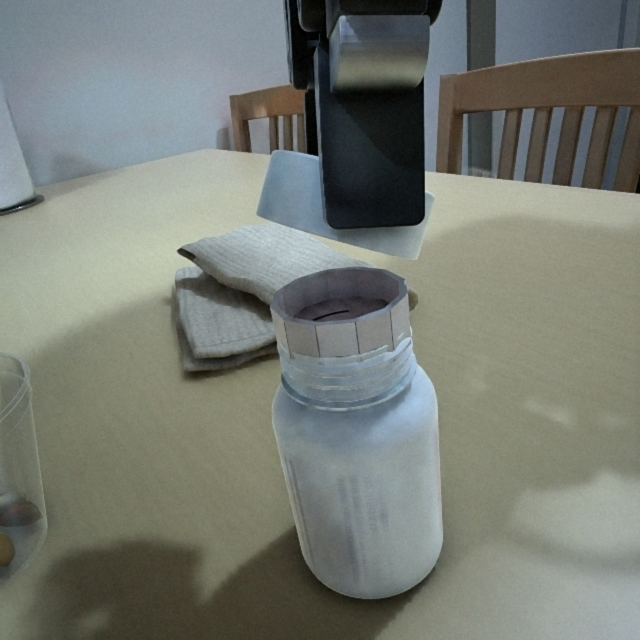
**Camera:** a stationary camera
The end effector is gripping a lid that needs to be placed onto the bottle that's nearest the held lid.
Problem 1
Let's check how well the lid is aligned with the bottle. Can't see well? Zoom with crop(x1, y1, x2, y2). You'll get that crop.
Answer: crop(200, 130, 460, 390)
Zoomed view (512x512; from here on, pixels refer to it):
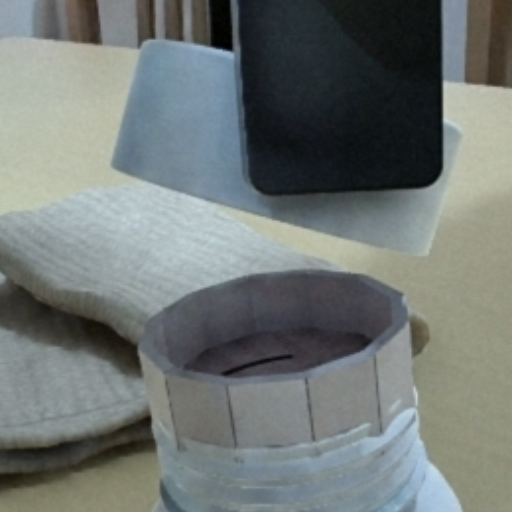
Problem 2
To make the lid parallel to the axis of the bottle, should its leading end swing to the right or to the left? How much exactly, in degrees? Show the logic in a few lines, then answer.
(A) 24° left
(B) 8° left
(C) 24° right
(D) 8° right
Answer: Leading end at (269, 211)
10 mm back along its center line: (289, 138)
If it were straight, that would be at (259, 138)
The difference has a component of 30.1 px to the right
At about 7.57 px/mm, that's 30.1 / 7.57 = 4.0 mm
Its upper end leans asin(4.0 / 10) = 24° that way, so its leading end points to the left
Answer: C
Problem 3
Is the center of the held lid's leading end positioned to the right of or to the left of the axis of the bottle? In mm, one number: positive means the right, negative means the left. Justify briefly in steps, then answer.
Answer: Leading end at (269, 211), bottle at (272, 320)
Gap along the axis ≈ 15.0 mm
Pushed straight on, it lands at (282, 312)
Its miss has a component of 10.8 px to the right
Scale that way ≈ 7.09 px/mm
Offset = 10.8 / 7.09 = 1.5 mm
Answer: 1.5
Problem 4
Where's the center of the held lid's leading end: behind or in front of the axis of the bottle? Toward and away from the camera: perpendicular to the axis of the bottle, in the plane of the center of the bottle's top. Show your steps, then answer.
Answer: Leading end at (269, 211), bottle at (272, 320)
Gap along the axis ≈ 15.0 mm
Pushed straight on, it lands at (282, 312)
Its miss has a component of 6.4 px away from the viewer
Scale that way ≈ 2.84 px/mm
Offset = 6.4 / 2.84 = 2.3 mm
Answer: Behind
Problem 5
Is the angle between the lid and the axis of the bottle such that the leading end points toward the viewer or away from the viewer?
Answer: Toward
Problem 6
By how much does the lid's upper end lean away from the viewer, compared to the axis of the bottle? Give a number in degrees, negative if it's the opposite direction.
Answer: 15
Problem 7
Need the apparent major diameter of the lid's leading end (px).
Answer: 328
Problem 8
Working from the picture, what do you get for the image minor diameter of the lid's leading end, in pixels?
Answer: 13
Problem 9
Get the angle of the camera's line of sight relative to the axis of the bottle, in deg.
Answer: 66
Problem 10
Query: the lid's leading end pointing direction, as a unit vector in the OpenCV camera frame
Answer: [-0.27, 0.94, 0.20]
